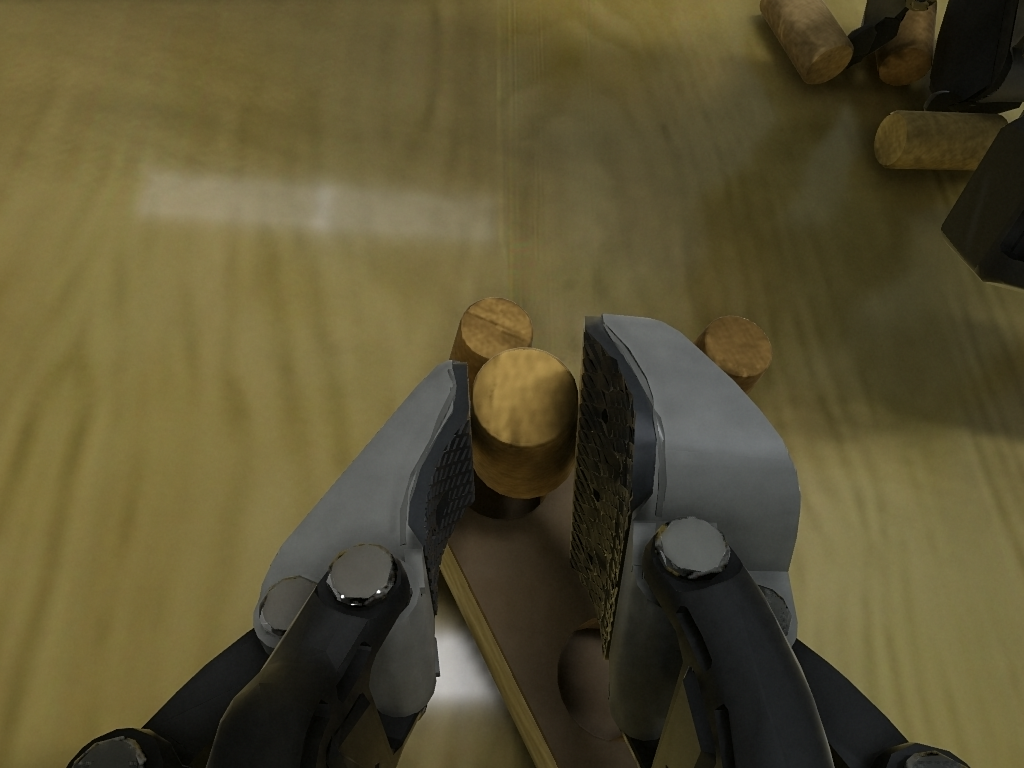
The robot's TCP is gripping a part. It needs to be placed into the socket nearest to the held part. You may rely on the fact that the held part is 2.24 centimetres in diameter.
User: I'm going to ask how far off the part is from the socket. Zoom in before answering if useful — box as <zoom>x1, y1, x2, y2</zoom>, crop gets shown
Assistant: <zoom>380, 290, 660, 570</zoom>
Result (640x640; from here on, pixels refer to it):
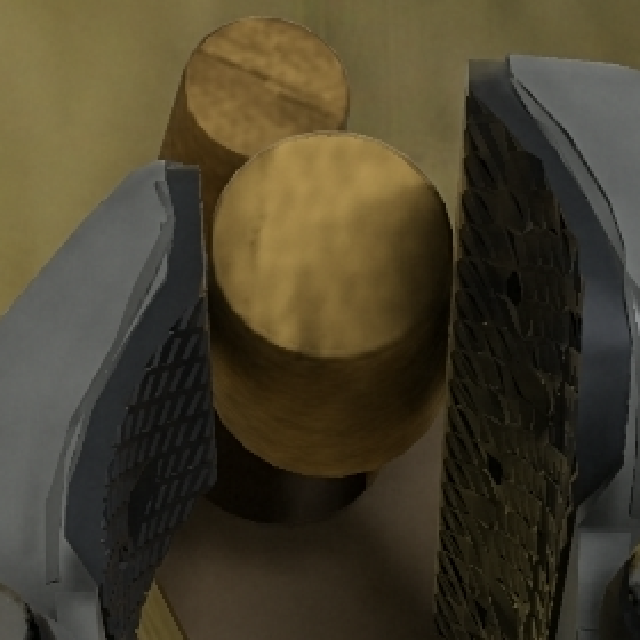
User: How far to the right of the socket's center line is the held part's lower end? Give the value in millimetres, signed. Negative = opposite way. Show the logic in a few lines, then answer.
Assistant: Bottom at [327, 354], socket at [278, 406]
Gap along the axis ≈ 14.8 mm
Pushed straight in, it lands at [306, 409]
Its miss has a component of 27.2 px to the right
Scale that way ≈ 10.29 px/mm
Offset = 27.2 / 10.29 = 2.6 mm
Answer: 2.6
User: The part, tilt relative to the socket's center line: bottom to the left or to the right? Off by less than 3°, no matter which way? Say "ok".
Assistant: right
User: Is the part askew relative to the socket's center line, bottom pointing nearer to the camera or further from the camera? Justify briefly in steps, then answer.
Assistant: Bottom at [327, 354]
30 mm back along its center line: [330, 242]
If it were straight, that would be at [385, 205]
The difference has a component of 51.1 px nearer to the camera
At about 12.13 px/mm, that's 51.1 / 12.13 = 4.2 mm
Its upper end leans asin(4.2 / 30) = 8° that way, so its bottom points further from the camera
Answer: further
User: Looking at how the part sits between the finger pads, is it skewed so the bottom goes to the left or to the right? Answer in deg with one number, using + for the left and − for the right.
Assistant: 1
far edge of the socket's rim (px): [317, 302]
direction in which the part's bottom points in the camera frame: [0.01, 0.35, 0.94]
